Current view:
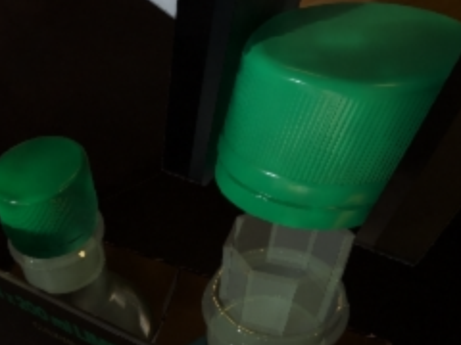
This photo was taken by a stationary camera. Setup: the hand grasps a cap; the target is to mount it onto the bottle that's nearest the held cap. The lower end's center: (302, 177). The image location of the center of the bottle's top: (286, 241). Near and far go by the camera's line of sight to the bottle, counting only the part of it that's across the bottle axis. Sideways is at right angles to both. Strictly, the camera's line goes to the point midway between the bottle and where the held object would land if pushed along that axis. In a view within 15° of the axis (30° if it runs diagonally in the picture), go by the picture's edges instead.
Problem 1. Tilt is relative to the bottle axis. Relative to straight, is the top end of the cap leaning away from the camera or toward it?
It leans 8 degrees away from the camera.
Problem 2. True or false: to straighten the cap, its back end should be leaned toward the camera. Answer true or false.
true
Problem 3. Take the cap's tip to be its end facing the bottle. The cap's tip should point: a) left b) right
b
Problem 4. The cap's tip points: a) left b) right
a
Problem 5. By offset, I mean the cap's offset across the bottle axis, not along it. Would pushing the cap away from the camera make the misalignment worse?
No
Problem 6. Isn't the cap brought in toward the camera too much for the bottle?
Yes
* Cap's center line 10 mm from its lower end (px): (327, 114)
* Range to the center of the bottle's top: 10.1 cm
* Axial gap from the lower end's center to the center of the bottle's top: 16.1 mm
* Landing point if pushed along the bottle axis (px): (284, 248)
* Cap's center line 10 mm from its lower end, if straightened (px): (315, 119)
